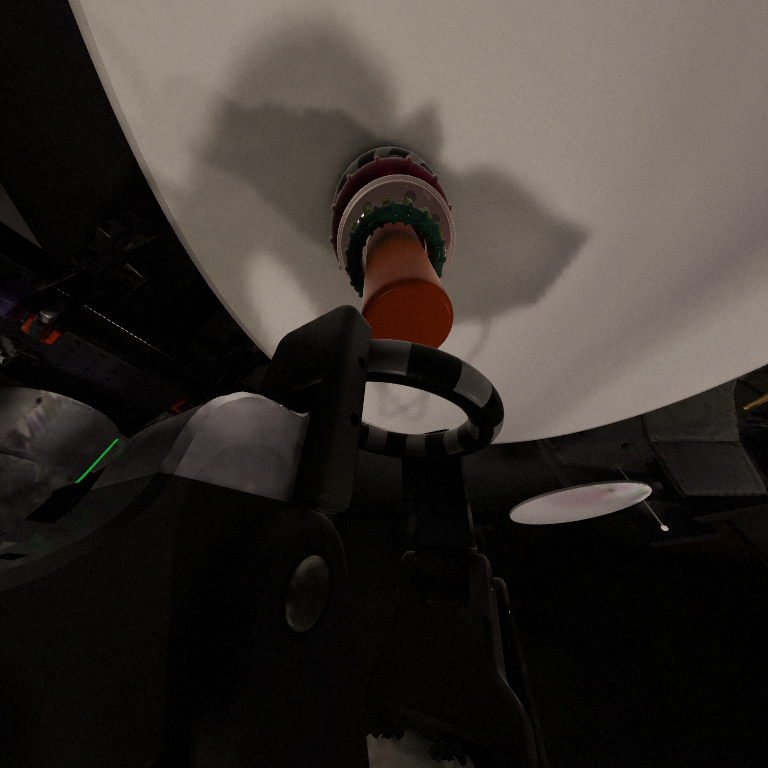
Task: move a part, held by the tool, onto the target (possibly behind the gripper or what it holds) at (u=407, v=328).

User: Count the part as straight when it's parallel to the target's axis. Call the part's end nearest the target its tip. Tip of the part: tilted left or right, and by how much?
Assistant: Right by 14°

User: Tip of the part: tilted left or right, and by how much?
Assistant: Right by 14°

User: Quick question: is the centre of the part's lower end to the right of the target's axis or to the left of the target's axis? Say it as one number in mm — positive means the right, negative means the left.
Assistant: -7.7

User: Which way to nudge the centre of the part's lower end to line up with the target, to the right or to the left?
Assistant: Right

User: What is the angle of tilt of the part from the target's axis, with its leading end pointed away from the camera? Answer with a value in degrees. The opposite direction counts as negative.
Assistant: -8

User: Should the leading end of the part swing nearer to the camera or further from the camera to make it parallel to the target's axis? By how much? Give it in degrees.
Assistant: Further, 8°
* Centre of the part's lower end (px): (396, 401)
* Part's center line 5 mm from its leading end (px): (393, 415)
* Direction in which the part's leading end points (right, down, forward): [0.18, -0.82, 0.55]
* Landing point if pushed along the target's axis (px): (389, 330)
